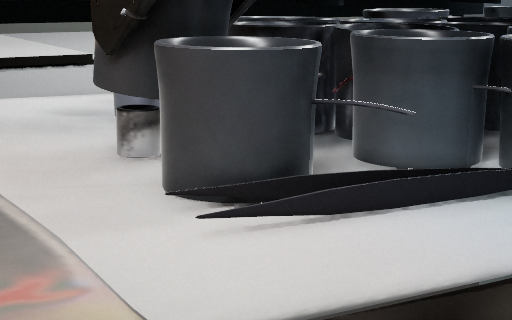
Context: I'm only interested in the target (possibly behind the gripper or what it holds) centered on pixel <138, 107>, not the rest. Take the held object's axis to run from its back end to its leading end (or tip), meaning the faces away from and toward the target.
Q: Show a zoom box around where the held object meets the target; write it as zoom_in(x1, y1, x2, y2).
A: zoom_in(80, 0, 280, 200)
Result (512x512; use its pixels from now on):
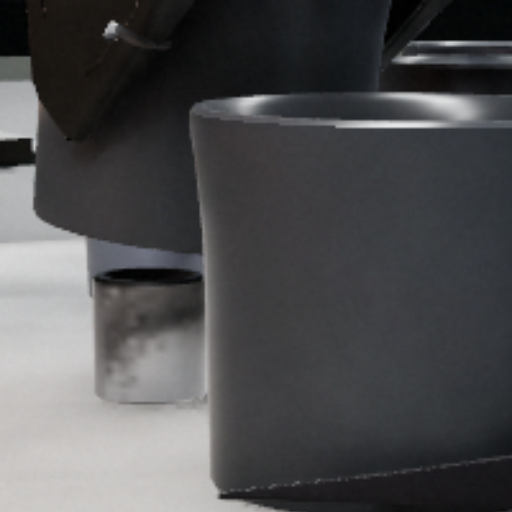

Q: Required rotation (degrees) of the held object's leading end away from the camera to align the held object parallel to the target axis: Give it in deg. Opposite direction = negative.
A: -4

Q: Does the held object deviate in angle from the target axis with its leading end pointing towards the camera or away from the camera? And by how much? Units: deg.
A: Away, 4°

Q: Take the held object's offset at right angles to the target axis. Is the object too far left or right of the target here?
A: right

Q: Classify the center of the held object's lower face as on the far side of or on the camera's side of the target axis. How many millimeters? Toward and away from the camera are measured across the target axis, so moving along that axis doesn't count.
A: Can't tell exactly from this view: somewhere between 3.0 mm to the far side and 16.0 mm to the far side. A closer look or another angle would help.

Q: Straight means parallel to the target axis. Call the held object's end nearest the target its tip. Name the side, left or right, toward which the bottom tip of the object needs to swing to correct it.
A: right

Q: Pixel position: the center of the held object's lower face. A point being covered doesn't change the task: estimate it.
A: (196, 224)

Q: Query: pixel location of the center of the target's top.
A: (149, 274)

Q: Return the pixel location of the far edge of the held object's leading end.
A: (196, 196)

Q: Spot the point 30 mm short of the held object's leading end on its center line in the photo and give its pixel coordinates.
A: (213, 37)

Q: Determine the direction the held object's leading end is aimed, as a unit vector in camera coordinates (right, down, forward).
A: [-0.11, 0.96, 0.24]

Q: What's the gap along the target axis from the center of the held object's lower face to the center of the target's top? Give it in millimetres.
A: 7.1 mm

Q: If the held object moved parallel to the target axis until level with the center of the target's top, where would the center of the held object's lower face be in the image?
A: (197, 267)
